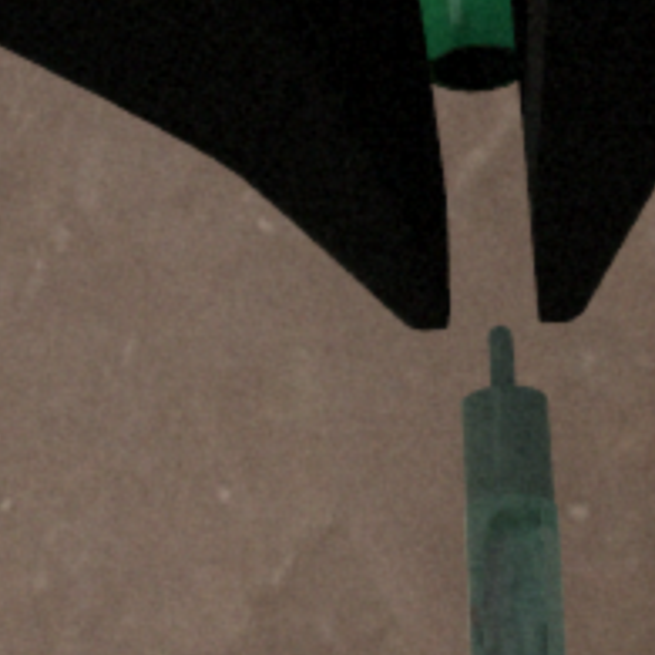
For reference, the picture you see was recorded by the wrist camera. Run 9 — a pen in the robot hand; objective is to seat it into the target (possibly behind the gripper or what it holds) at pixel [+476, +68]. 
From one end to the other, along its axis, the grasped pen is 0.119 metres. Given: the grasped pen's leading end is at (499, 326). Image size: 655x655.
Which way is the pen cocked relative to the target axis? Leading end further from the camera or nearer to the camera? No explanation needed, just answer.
Further

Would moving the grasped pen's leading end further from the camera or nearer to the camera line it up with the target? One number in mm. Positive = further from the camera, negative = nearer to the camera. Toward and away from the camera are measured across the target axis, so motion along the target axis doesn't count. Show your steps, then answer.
Leading end at (499, 326), target at (476, 68)
Gap along the axis ≈ 21.0 mm
Pushed straight in, it lands at (482, 108)
Its miss has a component of 39.7 px further from the camera
Scale that way ≈ 5.28 px/mm
Offset = 39.7 / 5.28 = 7.5 mm
So: -7.5

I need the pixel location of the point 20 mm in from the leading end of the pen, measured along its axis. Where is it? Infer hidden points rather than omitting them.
(512, 551)

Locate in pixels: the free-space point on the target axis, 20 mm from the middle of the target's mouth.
(493, 287)

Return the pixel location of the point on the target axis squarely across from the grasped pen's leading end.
(494, 299)
